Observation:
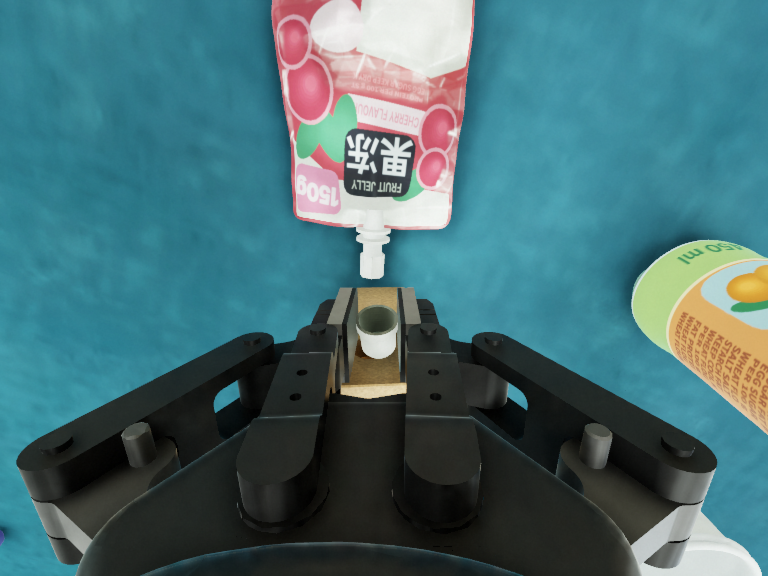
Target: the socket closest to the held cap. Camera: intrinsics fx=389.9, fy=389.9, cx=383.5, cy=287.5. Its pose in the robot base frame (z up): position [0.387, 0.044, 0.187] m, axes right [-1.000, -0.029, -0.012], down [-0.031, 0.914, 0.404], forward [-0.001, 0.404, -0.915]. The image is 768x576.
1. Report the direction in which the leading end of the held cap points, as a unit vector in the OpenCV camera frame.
[0.04, 0.75, 0.65]
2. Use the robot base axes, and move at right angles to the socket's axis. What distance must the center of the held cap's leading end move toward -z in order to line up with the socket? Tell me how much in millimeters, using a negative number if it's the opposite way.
3
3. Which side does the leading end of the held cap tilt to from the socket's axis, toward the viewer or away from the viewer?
away
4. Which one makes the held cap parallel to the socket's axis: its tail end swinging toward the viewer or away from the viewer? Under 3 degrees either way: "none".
away
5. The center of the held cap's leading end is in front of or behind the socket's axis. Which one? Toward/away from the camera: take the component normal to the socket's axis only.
in front
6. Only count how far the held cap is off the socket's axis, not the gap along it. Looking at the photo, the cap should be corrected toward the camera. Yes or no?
No
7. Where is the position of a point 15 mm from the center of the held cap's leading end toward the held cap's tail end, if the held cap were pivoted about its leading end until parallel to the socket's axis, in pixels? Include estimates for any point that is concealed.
(379, 315)
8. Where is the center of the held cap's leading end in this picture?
(379, 347)
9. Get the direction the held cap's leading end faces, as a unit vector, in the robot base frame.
[-0.06, 0.95, -0.29]
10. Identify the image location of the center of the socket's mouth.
(370, 347)
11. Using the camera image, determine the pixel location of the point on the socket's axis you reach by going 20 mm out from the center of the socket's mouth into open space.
(370, 306)
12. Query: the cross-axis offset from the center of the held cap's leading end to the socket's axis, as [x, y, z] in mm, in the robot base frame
[3.8, 0.0, -2.6]
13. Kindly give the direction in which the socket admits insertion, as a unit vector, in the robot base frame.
[0.00, 1.00, 0.00]
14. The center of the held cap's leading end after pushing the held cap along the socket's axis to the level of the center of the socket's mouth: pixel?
(378, 351)
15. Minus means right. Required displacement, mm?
4 mm
